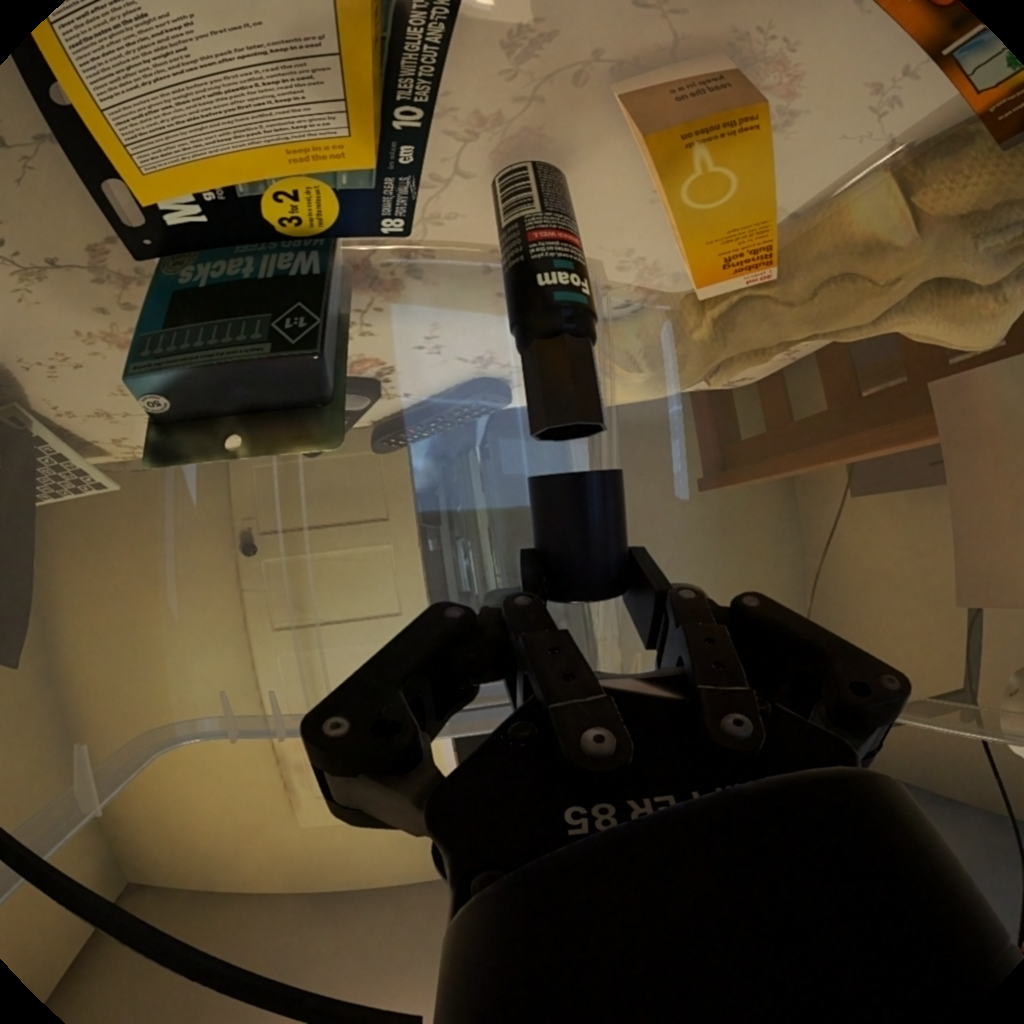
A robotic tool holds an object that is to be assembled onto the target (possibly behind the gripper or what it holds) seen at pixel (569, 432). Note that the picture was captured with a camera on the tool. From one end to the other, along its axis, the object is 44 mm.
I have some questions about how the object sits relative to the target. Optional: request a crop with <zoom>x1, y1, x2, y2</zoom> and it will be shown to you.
<zoom>430, 400, 680, 650</zoom>
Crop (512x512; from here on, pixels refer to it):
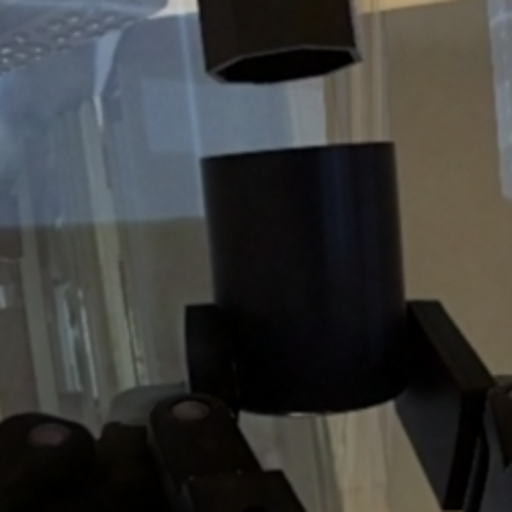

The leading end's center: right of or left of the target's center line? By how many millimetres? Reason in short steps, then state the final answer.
Leading end at [296, 149], target at [285, 66]
Gap along the axis ≈ 15.2 mm
Pushed straight on, it lands at [285, 65]
Its miss has a component of 0.2 px left
Scale that way ≈ 5.61 px/mm
Offset = 0.2 / 5.61 = 0.0 mm
Answer: 0.0 mm

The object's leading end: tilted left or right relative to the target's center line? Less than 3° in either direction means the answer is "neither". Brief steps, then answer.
Leading end at [296, 149]
30 mm back along its center line: [310, 319]
If it were straight, that would be at [317, 320]
The difference has a component of 6.9 px left
At about 5.69 px/mm, that's 6.9 / 5.69 = 1.2 mm
Its back end leans asin(1.2 / 30) = 2° that way, so its leading end points right
Answer: neither

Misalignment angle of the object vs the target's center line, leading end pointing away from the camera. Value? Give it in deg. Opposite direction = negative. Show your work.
If it were straight, the object would be seen about 82° from end-on
It's seen about 89° from end-on
Its back end leans 89 - 82 = 7° away from the camera, so its leading end points towards the camera
Answer: -7

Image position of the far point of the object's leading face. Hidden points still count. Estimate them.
[297, 151]

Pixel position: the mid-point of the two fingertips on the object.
[308, 354]

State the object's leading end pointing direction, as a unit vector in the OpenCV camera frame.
[-0.09, -1.00, -0.05]

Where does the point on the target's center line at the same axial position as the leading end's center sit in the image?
[297, 150]
